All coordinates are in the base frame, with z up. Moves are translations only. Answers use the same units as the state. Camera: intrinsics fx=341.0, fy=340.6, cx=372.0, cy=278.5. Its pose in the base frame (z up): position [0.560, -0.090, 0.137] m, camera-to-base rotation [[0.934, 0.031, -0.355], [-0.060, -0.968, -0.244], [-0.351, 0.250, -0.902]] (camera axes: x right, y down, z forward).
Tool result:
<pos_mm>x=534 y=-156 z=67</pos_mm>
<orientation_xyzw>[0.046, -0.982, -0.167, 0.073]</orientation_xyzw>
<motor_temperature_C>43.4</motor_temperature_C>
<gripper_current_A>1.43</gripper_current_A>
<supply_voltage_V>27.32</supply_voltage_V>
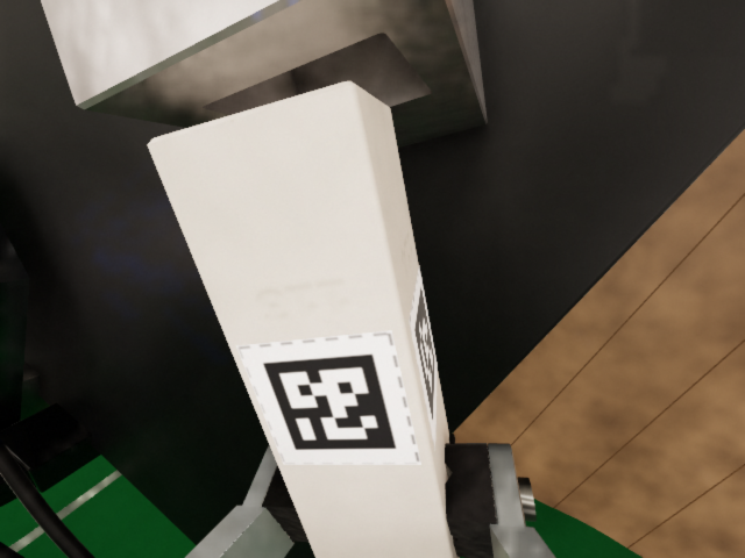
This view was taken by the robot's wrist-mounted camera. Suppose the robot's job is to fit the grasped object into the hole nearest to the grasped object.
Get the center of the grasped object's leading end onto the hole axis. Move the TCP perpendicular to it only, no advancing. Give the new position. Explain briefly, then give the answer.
Now at x=534 y=-156 z=67
Move by x=4 y=1 z=-9
x: 534 + 4 = 538
y: -156 + 1 = -155
z: 67 - 9 = 58
So: x=538 y=-155 z=58
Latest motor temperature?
43.4 C
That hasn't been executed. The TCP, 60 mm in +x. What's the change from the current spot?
x=60 y=0 z=0
